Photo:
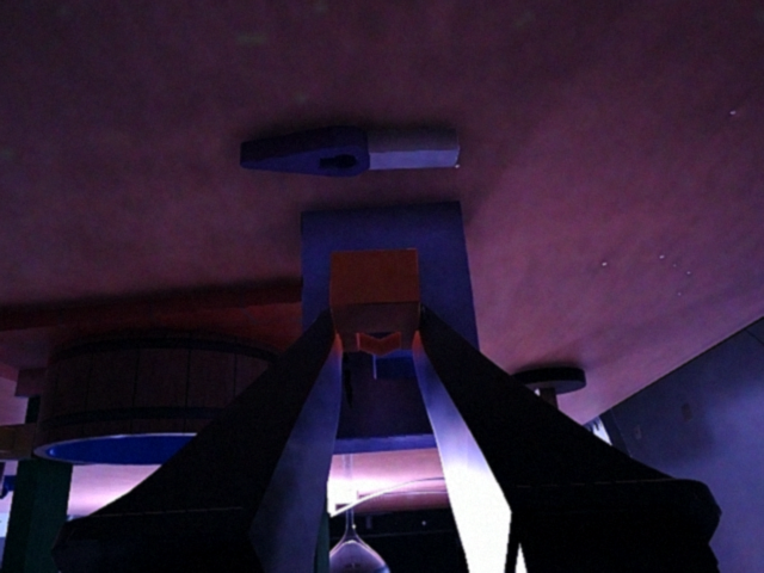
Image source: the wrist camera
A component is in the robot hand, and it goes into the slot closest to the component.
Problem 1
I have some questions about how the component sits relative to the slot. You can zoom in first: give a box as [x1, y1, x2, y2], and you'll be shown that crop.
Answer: [230, 200, 480, 450]
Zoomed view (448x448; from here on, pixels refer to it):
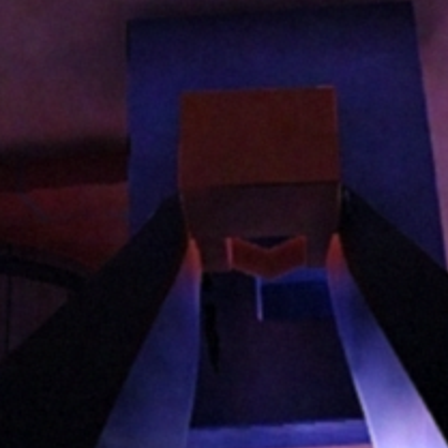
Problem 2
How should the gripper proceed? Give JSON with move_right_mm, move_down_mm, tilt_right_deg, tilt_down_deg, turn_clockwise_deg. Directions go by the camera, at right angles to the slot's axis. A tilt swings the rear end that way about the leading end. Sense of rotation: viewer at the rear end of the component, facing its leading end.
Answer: {"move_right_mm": 8.9, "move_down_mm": -0.9, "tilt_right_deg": 0, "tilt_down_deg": 9, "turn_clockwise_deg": -2}
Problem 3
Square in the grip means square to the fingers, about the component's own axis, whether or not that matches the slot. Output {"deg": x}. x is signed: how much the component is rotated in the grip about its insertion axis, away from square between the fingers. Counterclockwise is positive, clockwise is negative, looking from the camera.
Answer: {"deg": -2}
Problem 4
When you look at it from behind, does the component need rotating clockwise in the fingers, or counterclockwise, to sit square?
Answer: counterclockwise
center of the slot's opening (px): [325, 282]
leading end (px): [269, 270]
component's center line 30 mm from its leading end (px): [261, 175]
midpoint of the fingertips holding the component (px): [265, 217]
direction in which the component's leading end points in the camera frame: [0.03, 0.51, 0.86]
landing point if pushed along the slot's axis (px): [271, 288]
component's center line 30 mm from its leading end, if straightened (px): [262, 206]
